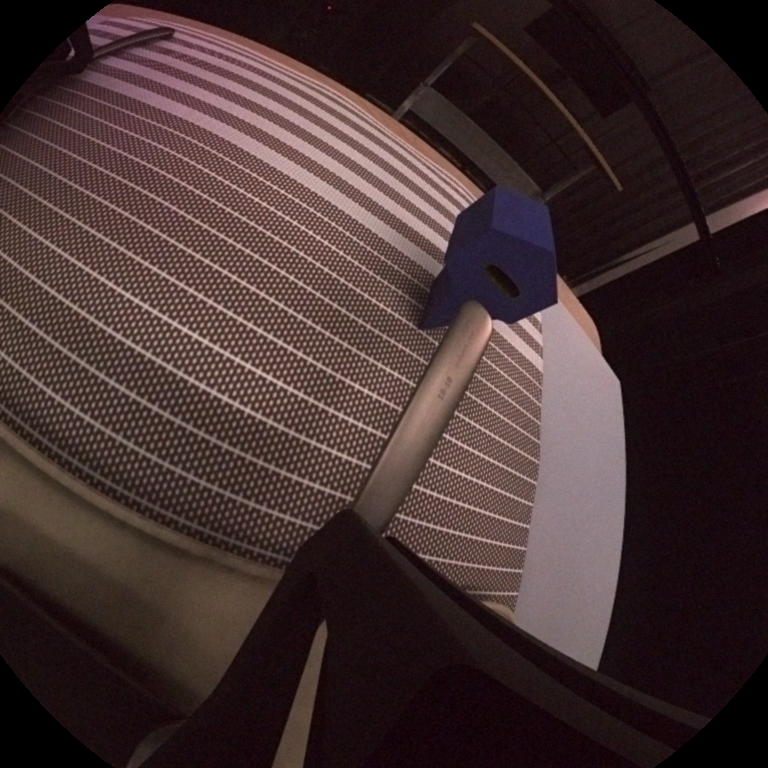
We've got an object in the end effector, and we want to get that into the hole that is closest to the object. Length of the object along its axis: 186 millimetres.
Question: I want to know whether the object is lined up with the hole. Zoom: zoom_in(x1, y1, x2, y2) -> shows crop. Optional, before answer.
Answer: zoom_in(370, 230, 660, 520)
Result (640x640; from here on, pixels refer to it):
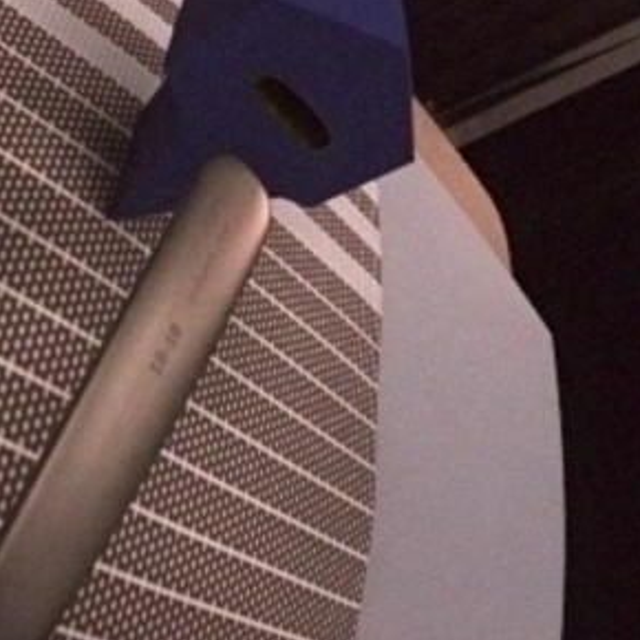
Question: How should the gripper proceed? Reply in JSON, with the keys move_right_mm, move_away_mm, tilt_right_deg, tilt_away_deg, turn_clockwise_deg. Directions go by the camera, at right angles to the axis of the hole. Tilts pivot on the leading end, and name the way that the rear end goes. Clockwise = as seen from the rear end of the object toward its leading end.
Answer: {"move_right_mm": 5.4, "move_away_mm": 2.5, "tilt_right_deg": 11, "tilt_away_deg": 5, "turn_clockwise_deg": 0}
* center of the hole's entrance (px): (293, 113)
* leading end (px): (249, 173)
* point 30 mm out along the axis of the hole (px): (277, 257)
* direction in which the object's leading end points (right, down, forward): [0.49, -0.72, 0.48]
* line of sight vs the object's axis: 41 deg
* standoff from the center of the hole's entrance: 17.8 mm
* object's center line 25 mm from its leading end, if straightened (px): (223, 319)
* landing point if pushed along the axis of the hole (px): (261, 96)
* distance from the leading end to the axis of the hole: 5.9 mm
